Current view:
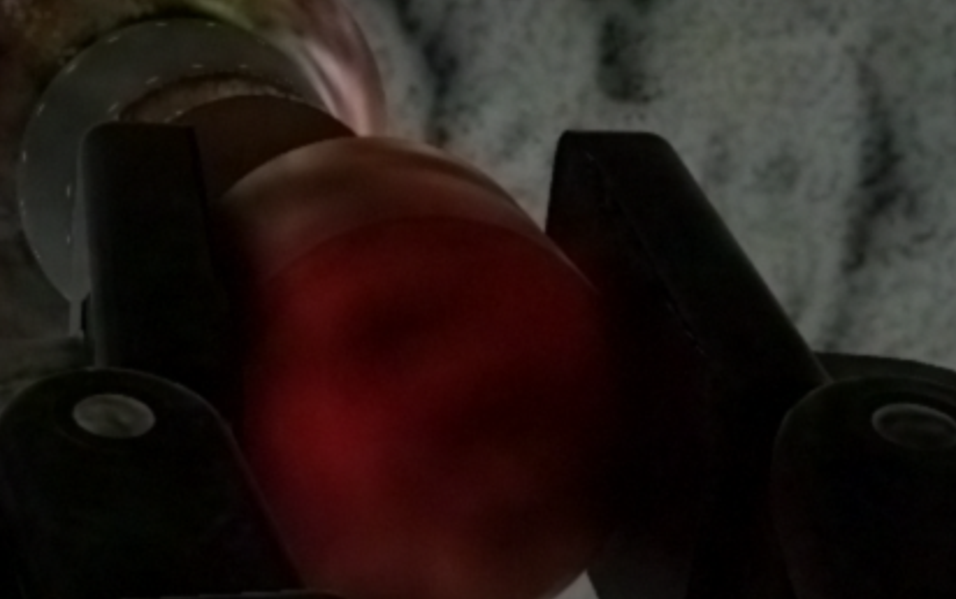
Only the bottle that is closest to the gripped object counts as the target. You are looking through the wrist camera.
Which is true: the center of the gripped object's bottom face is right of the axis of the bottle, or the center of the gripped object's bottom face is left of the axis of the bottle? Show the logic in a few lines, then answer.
Leading end at (359,333), bottle at (252,247)
Gap along the axis ≈ 14.6 mm
Pushed straight on, it lands at (321,300)
Its miss has a component of 69.6 px right
Scale that way ≈ 14.4 px/mm
Offset = 69.6 / 14.4 = 4.8 mm
=> Right

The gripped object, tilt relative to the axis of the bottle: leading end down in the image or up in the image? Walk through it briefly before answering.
Leading end at (359,333)
20 mm back along its center line: (423,426)
If it were straight, that would be at (422,389)
The difference has a component of 37.2 px down in the image
At about 17.48 px/mm, that's 37.2 / 17.48 = 2.1 mm
Its rear end leans asin(2.1 / 20) = 6° that way, so its leading end points up in the image
=> Up

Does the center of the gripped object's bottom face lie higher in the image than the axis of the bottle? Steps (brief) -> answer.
Leading end at (359,333), bottle at (252,247)
Gap along the axis ≈ 14.6 mm
Pushed straight on, it lands at (321,300)
Its miss has a component of 52.9 px down in the image
Scale that way ≈ 14.32 px/mm
Offset = 52.9 / 14.32 = 3.7 mm
=> No

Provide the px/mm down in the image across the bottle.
14.4

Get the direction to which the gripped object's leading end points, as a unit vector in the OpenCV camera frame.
[-0.03, -0.23, 0.97]
